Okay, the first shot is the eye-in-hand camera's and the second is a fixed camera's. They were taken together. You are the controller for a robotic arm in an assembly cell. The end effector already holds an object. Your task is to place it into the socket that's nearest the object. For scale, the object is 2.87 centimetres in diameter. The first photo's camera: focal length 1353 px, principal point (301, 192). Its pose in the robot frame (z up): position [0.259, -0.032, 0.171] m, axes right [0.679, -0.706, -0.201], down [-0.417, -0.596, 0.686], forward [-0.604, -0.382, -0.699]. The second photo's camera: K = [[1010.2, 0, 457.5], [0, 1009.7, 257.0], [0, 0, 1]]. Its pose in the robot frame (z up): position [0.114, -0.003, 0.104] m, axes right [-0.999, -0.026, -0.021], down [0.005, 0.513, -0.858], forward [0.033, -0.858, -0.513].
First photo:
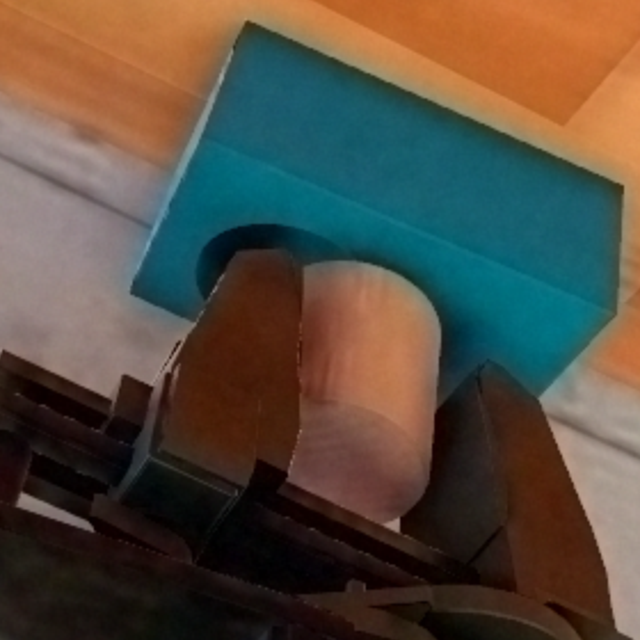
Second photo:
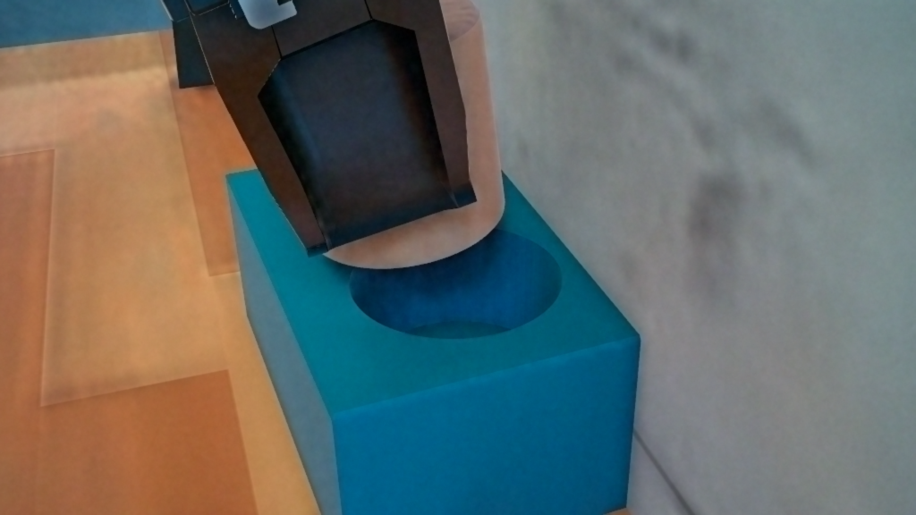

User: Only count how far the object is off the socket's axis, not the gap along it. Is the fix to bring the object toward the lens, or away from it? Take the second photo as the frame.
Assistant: Toward the lens, 9.7 mm.

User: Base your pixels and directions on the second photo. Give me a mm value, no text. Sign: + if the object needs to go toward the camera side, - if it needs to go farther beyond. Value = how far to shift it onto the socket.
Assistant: 9.7

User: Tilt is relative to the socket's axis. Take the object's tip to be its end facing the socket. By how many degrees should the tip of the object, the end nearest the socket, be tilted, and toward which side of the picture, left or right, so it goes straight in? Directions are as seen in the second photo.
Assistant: 6° to the left

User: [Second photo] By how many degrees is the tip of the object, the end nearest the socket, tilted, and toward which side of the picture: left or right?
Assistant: 6° to the right

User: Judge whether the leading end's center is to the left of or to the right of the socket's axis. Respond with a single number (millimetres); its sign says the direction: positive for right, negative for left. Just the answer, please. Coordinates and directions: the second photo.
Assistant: -6.5

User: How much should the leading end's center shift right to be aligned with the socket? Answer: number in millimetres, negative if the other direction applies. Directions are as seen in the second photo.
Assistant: +6.5

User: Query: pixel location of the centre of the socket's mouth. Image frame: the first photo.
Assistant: (284, 289)

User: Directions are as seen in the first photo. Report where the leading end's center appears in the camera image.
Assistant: (350, 326)

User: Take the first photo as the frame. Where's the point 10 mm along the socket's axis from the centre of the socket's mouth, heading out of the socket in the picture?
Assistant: (270, 336)

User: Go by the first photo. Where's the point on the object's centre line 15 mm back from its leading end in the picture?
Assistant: (339, 396)

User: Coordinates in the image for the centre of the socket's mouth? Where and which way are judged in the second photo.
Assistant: (455, 277)

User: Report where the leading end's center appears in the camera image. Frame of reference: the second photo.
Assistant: (407, 216)

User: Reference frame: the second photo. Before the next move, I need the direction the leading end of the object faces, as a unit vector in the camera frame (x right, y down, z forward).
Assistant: [0.13, 0.84, 0.52]

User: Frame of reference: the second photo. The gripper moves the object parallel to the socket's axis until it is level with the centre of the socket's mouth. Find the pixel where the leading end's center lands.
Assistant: (408, 243)

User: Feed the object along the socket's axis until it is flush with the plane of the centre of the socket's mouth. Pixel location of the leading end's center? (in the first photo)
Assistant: (355, 305)
